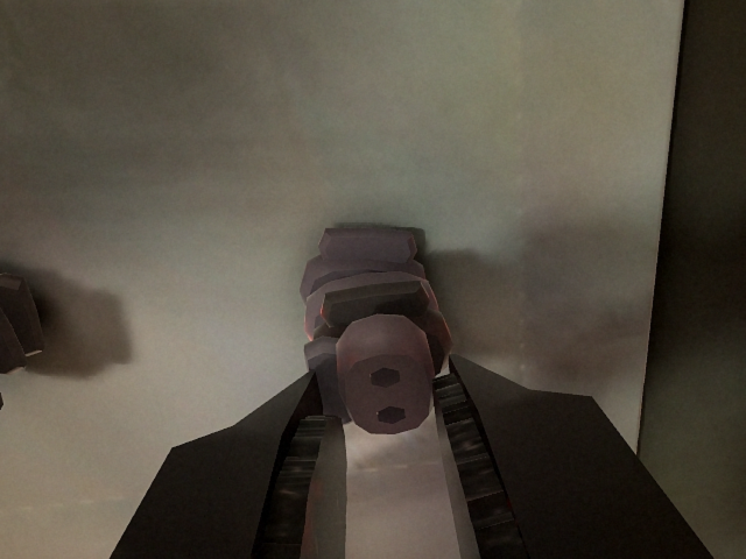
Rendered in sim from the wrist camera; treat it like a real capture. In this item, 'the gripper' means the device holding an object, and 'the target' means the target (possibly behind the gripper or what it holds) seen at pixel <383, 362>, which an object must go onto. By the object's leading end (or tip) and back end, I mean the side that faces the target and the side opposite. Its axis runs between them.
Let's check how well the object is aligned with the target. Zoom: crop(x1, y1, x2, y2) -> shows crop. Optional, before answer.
crop(260, 250, 520, 510)
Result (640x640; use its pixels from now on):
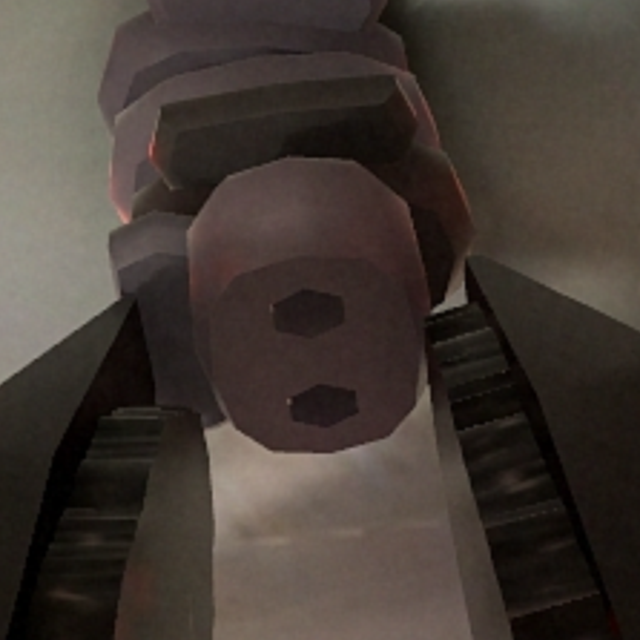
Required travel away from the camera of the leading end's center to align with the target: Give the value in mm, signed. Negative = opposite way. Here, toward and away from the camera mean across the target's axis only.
3
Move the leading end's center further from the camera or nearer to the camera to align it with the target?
Further
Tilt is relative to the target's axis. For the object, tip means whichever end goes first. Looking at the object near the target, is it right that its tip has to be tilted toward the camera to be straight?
No
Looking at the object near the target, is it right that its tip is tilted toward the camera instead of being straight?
Yes
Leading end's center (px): (305, 263)
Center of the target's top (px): (303, 275)
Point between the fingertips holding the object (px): (307, 316)
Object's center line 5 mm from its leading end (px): (313, 330)
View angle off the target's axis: 39°
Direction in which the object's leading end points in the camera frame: [-0.07, -0.70, 0.71]
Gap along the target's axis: 3 mm
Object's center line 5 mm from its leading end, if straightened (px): (312, 317)
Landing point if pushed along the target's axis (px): (302, 237)
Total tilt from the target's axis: 13°
